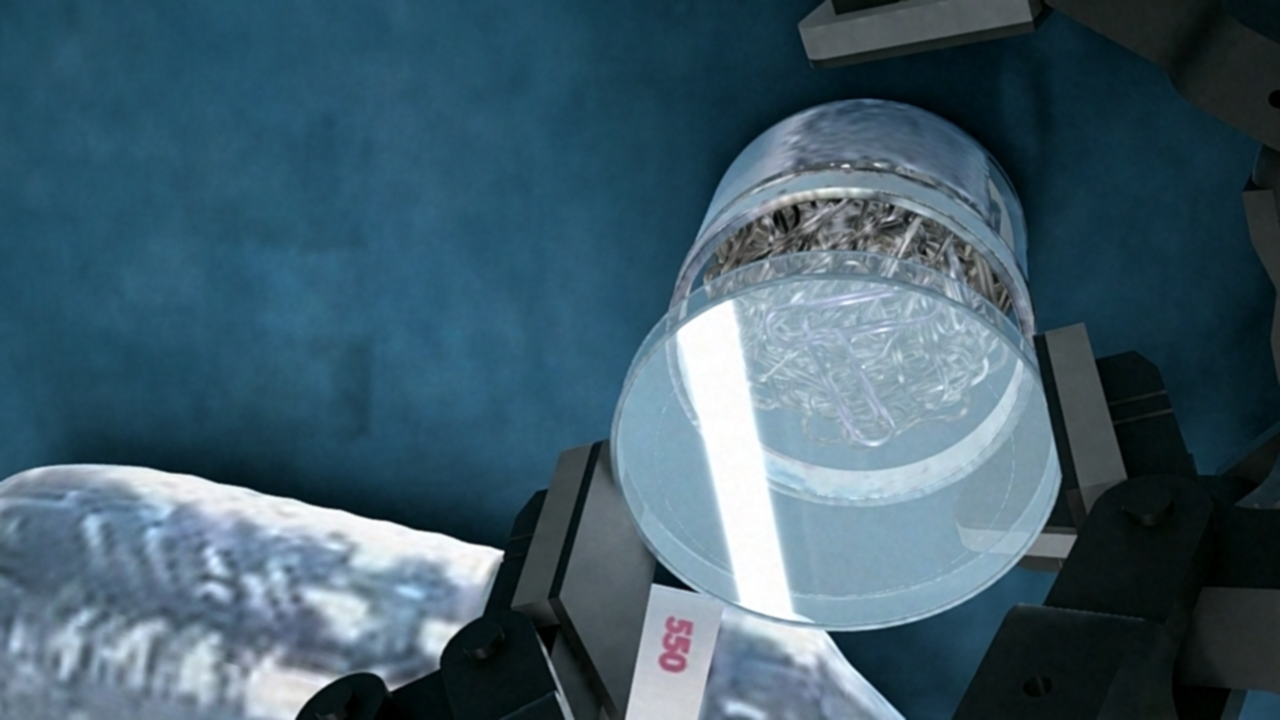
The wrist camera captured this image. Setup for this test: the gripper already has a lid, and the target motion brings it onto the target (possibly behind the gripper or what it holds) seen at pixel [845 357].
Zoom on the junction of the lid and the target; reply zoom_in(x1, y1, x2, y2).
zoom_in(650, 30, 1270, 650)
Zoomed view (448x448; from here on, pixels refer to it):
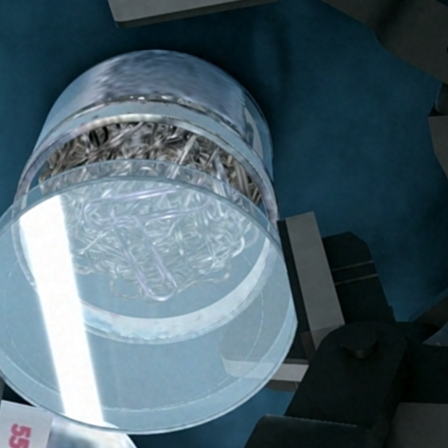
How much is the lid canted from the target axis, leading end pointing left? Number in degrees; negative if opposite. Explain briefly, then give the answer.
Leading end at (131,295)
10 mm back along its center line: (131,326)
If it were straight, that would be at (126,323)
The difference has a component of 4.9 px right
At about 5.36 px/mm, that's 4.9 / 5.36 = 0.9 mm
Its rear end leans asin(0.9 / 10) = 5° that way, so its leading end points left
Answer: 5
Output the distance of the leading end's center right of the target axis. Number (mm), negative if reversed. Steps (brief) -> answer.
Leading end at (131,295), target at (141,236)
Gap along the axis ≈ 23.2 mm
Pushed straight on, it lands at (141,237)
Its miss has a component of 0.1 px left
Scale that way ≈ 4.67 px/mm
Offset = 0.1 / 4.67 = 0.0 mm
Answer: 0.0
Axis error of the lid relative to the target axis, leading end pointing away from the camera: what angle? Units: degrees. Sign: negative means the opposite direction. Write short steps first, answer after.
Leading end at (131,295)
10 mm back along its center line: (131,326)
If it were straight, that would be at (126,323)
The difference has a component of 2.2 px away from the camera
At about 4.35 px/mm, that's 2.2 / 4.35 = 0.5 mm
Its rear end leans asin(0.5 / 10) = 3° that way, so its leading end points towards the camera
Answer: -3
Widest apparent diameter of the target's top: 269 px
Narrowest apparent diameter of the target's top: 229 px
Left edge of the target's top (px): (10,215)
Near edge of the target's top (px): (161,114)
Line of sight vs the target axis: 30 degrees
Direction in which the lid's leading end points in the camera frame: [0.12, -0.55, 0.83]
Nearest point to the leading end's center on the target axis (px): (131,294)
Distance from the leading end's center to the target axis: 0.0 mm
